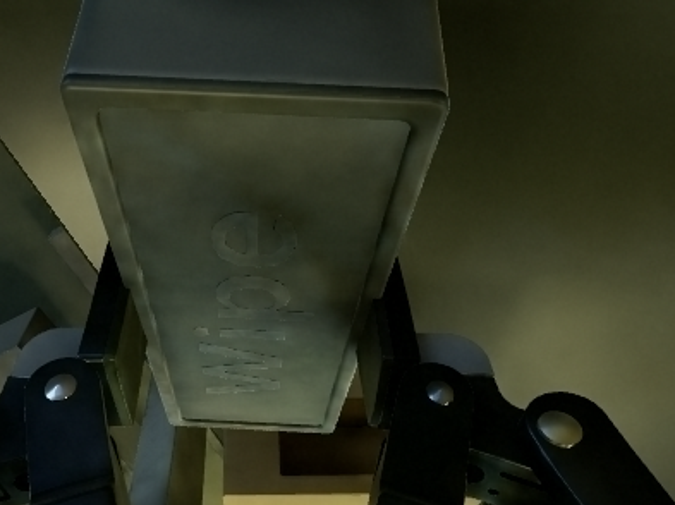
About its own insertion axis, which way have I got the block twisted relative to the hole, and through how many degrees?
Clockwise, through 3 degrees.
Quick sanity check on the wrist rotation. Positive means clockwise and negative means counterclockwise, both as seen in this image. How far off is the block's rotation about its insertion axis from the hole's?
3°
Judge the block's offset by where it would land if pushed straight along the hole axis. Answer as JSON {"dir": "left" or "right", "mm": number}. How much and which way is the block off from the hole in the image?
{"dir": "left", "mm": 34}
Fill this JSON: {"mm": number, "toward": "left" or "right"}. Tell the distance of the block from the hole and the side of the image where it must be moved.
{"mm": 34, "toward": "right"}
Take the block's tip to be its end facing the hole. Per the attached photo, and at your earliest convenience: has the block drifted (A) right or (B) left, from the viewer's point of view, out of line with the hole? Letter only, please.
B
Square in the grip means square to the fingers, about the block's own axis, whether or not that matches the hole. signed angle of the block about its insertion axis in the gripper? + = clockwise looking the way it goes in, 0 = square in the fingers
+3°
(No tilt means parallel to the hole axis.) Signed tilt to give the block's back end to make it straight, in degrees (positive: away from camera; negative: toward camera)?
+4°
